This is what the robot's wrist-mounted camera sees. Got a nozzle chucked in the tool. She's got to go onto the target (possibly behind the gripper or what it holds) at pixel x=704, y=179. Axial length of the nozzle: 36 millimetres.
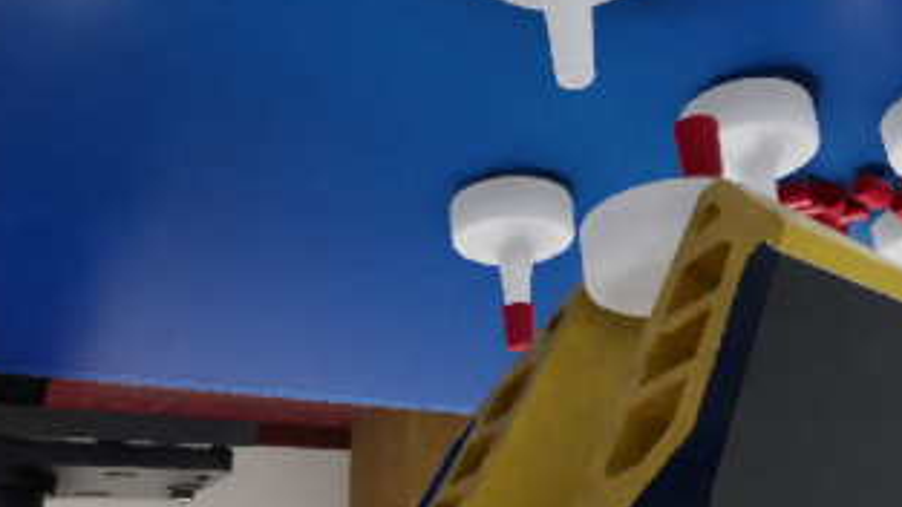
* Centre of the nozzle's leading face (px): [674, 222]
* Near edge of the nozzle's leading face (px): [666, 179]
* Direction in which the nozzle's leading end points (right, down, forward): [-0.12, -0.89, 0.44]
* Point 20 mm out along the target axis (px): [722, 288]
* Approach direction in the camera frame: [-0.12, -0.89, 0.44]
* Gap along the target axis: 7.1 mm
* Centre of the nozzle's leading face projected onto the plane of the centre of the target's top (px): [669, 184]

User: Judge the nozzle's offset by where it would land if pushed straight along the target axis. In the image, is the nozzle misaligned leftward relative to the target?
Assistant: Yes
